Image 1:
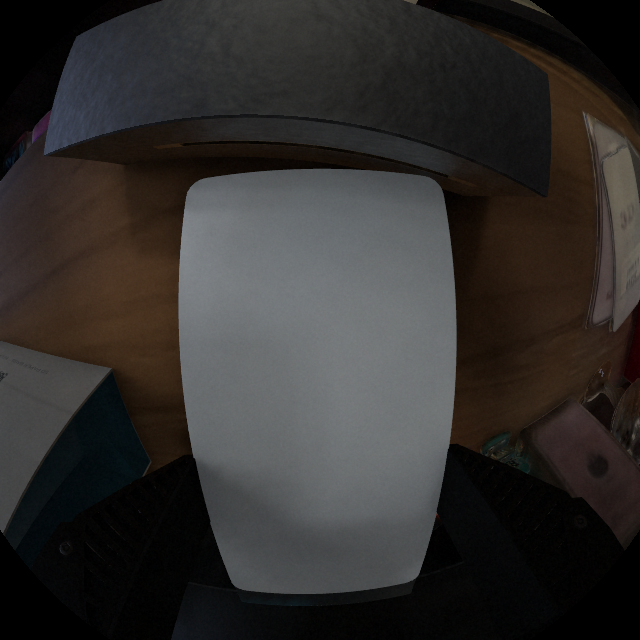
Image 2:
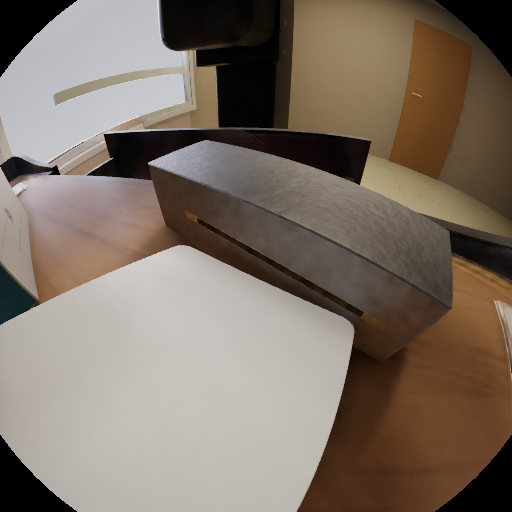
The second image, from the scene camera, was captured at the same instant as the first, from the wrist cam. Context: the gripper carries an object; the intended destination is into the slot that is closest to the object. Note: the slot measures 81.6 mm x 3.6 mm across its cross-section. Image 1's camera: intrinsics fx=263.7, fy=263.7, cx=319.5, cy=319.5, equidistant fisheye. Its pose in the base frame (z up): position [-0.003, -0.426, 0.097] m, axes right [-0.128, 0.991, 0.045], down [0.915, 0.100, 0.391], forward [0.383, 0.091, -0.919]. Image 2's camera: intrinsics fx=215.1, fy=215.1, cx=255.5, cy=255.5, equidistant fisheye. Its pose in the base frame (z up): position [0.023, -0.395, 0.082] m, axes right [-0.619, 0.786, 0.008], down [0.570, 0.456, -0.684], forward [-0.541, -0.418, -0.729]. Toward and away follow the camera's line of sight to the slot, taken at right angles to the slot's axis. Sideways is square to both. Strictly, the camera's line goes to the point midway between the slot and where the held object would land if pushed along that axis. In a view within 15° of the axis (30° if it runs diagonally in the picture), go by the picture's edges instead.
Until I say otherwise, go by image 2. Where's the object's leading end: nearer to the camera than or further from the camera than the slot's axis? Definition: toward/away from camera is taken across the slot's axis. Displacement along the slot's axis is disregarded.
further
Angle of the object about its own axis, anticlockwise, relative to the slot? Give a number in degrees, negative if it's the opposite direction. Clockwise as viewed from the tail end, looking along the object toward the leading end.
2
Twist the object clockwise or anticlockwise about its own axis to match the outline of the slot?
clockwise
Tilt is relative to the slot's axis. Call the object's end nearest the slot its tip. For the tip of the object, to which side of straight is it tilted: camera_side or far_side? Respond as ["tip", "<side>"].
["tip", "far_side"]
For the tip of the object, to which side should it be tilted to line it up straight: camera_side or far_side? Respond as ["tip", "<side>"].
["tip", "camera_side"]
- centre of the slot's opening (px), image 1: (317, 147)
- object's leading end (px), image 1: (315, 170)
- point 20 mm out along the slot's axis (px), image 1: (308, 215)
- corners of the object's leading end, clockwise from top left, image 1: (196, 178), (432, 176), (429, 180), (199, 183)
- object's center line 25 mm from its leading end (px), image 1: (317, 247)
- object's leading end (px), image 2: (258, 281)
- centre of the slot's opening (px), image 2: (266, 259)
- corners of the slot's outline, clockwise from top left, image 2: (196, 217), (365, 313), (361, 318), (197, 222)
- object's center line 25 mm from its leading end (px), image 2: (220, 314)
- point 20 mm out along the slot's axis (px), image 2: (231, 294)
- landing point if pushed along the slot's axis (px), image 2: (266, 272)
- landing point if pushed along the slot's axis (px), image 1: (318, 153)
